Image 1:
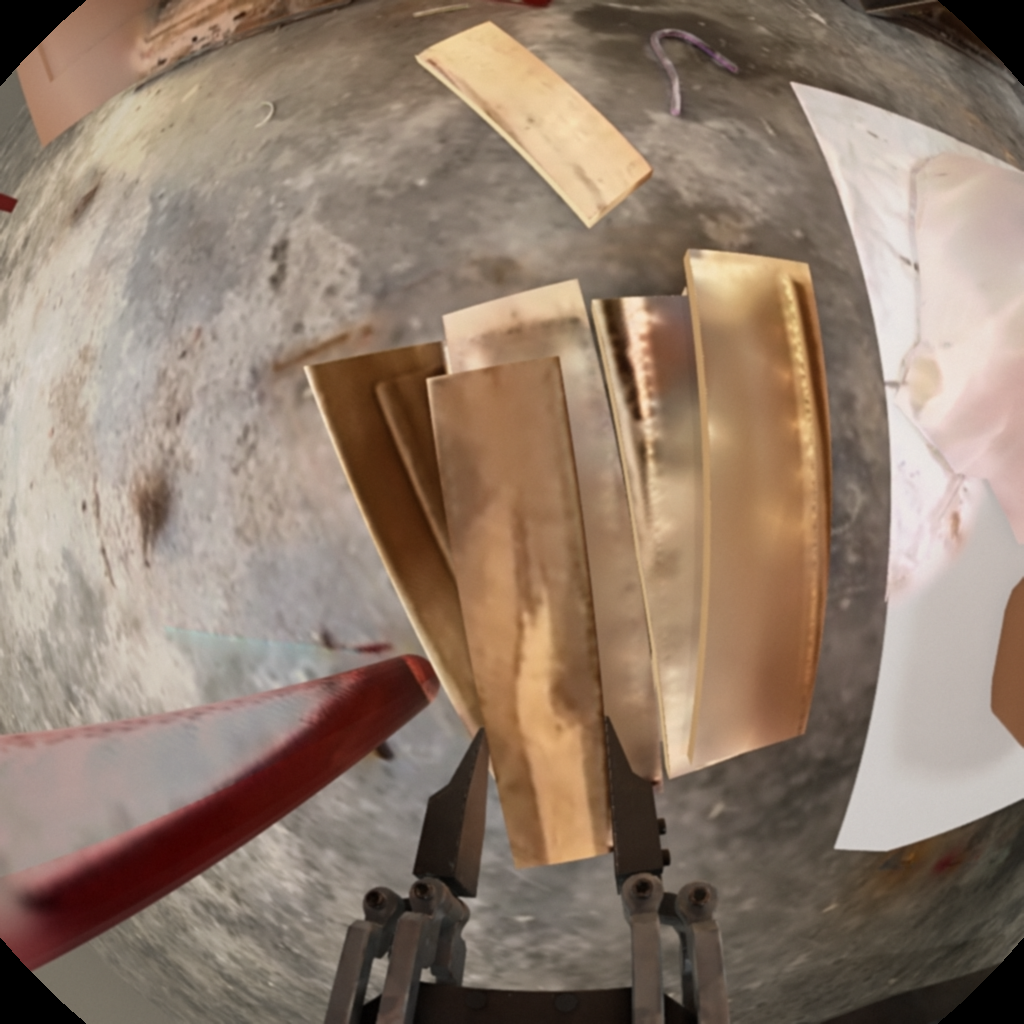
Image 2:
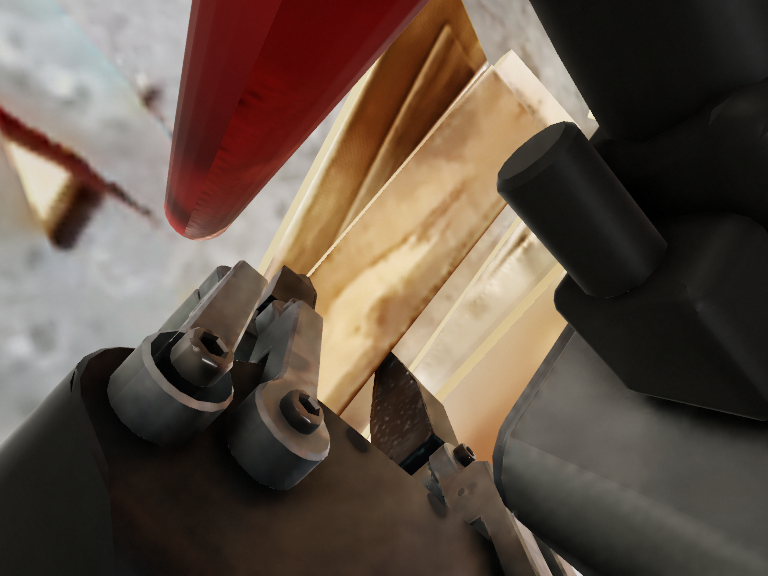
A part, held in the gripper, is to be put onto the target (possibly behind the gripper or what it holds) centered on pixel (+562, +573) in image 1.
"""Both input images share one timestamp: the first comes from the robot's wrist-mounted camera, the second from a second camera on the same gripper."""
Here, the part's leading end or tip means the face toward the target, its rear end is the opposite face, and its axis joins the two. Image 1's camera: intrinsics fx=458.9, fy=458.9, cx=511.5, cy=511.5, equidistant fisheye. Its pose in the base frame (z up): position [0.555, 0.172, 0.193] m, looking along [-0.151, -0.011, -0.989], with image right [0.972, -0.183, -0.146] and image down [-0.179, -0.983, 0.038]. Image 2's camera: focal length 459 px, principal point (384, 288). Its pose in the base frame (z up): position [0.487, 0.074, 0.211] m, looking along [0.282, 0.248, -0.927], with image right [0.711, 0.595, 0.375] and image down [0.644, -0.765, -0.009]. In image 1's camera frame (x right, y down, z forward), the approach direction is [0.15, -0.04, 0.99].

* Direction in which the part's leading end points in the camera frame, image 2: [-0.39, 0.04, 0.92]
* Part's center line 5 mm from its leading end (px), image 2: (393, 266)
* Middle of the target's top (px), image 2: (425, 248)
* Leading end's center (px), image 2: (388, 267)

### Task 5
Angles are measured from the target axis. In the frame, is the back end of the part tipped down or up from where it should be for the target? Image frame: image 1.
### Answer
up

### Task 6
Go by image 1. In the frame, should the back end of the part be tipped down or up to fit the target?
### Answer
down
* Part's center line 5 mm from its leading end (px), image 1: (538, 650)
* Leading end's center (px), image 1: (539, 645)
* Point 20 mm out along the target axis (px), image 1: (559, 584)
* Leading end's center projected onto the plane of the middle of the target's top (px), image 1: (542, 635)

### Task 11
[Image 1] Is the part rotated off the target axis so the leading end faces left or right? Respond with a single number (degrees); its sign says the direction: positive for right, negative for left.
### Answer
1

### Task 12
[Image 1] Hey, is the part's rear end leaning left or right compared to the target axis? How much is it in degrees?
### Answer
Left, 1°

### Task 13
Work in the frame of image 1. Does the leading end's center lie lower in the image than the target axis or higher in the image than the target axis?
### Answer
Lower
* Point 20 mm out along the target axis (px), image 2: (449, 243)
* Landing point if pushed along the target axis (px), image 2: (377, 269)

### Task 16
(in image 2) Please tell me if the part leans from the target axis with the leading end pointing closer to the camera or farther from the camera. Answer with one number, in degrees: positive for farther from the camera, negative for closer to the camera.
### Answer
-1
